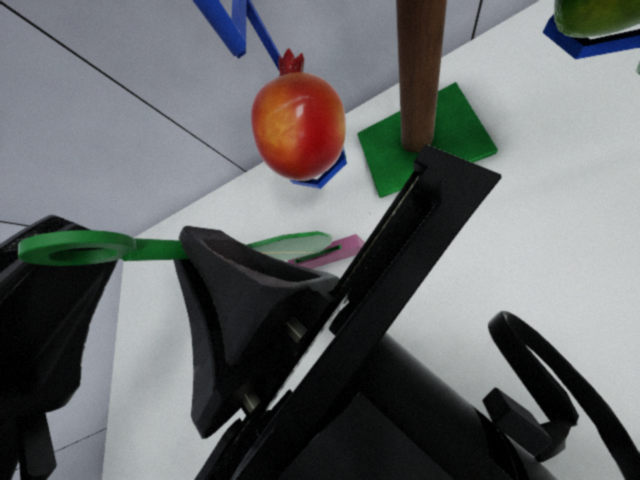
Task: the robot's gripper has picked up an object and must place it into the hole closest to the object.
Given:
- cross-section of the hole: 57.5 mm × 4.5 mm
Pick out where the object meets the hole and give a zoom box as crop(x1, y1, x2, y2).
crop(160, 40, 440, 320)
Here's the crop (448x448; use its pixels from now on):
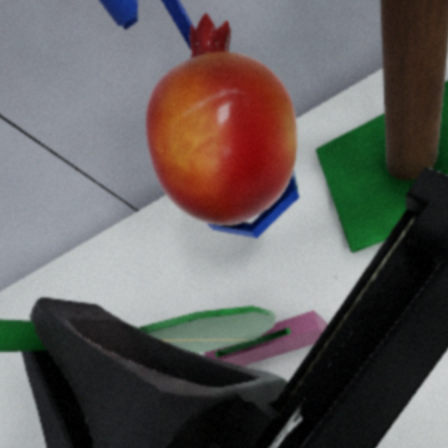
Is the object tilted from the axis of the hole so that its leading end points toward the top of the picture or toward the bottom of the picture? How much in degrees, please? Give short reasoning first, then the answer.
Leading end at (254,337)
50 mm back along its center line: (217,337)
If it were straight, that would be at (218,323)
The difference has a component of 13.6 px toward the bottom of the picture
At about 1.74 px/mm, that's 13.6 / 1.74 = 7.8 mm
Its rear end leans asin(7.8 / 50) = 9° that way, so its leading end points toward the top of the picture
So: 9° up
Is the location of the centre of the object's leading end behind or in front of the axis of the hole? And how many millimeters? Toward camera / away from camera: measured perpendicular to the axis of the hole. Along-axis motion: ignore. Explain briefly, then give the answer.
Leading end at (254,337), hole at (251,343)
Gap along the axis ≈ 5.3 mm
Pushed straight in, it lands at (257,338)
Its miss has a component of 4.9 px toward the viewer
Scale that way ≈ 1.22 px/mm
Offset = 4.9 / 1.22 = 4.0 mm
So: 4.0 mm in front
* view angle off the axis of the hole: 27°
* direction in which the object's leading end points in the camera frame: [0.43, 0.05, 0.90]
